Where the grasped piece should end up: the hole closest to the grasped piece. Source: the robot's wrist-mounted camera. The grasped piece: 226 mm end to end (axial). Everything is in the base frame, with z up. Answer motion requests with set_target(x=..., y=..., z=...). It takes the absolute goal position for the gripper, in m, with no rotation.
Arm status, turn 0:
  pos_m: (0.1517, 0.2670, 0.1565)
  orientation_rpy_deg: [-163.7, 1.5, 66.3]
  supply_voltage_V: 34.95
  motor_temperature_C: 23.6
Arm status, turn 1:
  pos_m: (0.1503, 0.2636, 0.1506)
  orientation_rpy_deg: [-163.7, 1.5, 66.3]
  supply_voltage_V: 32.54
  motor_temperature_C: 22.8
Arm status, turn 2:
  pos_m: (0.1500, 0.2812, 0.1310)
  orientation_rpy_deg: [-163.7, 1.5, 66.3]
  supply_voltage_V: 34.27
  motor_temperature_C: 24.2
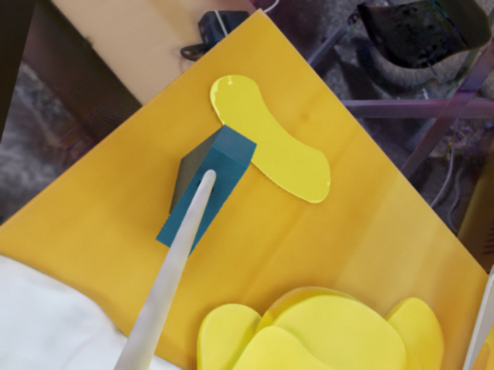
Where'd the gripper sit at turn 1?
(0.1503, 0.2636, 0.1506)
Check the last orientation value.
[-163.7, 1.5, 66.3]
